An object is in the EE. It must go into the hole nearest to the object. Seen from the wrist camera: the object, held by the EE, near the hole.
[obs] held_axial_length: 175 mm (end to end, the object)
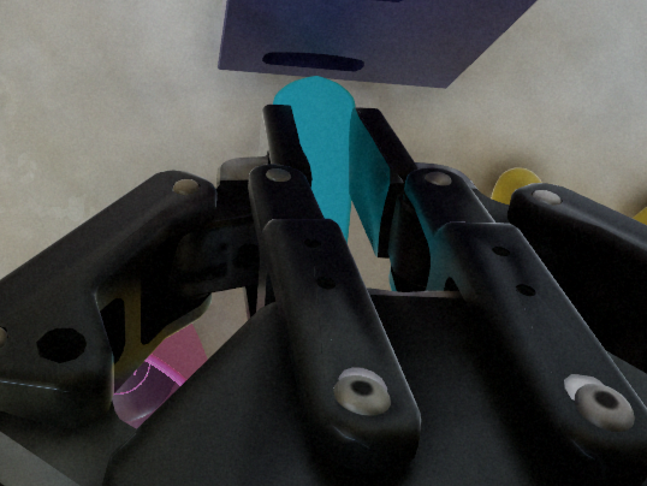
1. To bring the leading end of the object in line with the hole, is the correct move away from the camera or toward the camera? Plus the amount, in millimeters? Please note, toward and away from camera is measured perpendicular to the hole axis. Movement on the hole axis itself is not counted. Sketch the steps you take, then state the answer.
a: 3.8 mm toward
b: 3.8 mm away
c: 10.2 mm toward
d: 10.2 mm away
Leading end at (314, 77), hole at (313, 60)
Gap along the axis ≈ 3.1 mm
Pushed straight in, it lands at (314, 66)
Its miss has a component of 5.9 px away from the camera
Scale that way ≈ 1.57 px/mm
Offset = 5.9 / 1.57 = 3.8 mm
Answer: a

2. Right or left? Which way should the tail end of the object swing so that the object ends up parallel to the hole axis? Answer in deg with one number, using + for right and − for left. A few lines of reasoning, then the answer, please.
Leading end at (314, 77)
20 mm back along its center line: (314, 151)
If it were straight, that would be at (313, 148)
The difference has a component of 0.4 px right
At about 3.89 px/mm, that's 0.4 / 3.89 = 0.1 mm
Its tail end leans asin(0.1 / 20) = 0° that way
Answer: 0

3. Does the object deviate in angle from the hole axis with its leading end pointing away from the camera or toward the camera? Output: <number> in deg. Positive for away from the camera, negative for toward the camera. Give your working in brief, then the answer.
If it were straight, the object would be seen about 66° from end-on
It's seen about 79° from end-on
Its tail end leans 79 - 66 = 13° away from the camera, so its leading end points toward the camera
Answer: -13
